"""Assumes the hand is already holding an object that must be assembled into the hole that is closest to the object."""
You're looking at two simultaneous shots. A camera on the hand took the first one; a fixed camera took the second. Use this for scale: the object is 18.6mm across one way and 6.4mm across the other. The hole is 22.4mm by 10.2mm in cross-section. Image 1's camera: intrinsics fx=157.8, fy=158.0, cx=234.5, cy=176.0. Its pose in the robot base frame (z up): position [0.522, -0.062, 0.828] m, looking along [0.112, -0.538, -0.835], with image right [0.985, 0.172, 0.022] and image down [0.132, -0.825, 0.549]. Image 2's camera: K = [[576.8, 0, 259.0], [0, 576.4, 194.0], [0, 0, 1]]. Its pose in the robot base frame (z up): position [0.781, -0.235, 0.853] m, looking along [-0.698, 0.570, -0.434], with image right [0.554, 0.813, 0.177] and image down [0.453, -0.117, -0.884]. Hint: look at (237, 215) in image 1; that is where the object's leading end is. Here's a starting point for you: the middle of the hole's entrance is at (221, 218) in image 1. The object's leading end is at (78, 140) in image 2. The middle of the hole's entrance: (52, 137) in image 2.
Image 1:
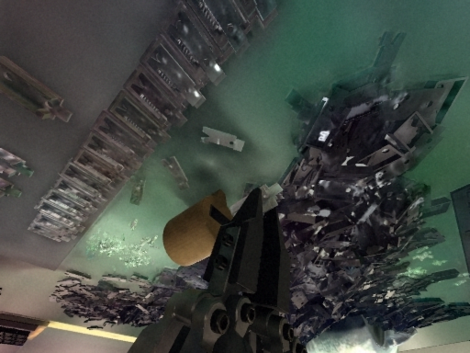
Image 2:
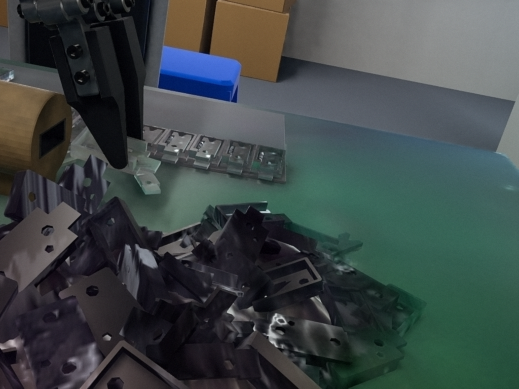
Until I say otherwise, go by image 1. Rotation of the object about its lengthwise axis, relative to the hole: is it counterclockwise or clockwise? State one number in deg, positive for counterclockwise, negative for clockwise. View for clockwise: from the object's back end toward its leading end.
10
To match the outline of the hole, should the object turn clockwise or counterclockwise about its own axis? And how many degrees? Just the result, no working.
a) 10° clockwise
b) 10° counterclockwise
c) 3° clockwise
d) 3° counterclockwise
a
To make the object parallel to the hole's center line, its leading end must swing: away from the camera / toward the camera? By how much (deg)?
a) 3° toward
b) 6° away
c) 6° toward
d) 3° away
d
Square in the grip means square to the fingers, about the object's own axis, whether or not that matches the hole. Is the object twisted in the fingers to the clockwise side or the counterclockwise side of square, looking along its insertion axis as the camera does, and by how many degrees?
the counterclockwise side, 10 degrees
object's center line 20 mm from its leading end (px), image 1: (259, 202)
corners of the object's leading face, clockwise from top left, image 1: (229, 207), (243, 217), (245, 224), (230, 214)
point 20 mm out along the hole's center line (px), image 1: (241, 206)
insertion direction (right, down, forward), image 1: [-0.79, 0.52, 0.32]
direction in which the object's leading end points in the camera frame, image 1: [-0.79, 0.56, 0.27]
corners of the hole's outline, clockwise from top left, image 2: (41, 135), (64, 120), (63, 140), (41, 156)
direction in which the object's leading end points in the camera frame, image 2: [-0.96, -0.28, 0.02]
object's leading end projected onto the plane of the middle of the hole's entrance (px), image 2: (50, 133)
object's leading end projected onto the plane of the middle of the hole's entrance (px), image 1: (223, 223)
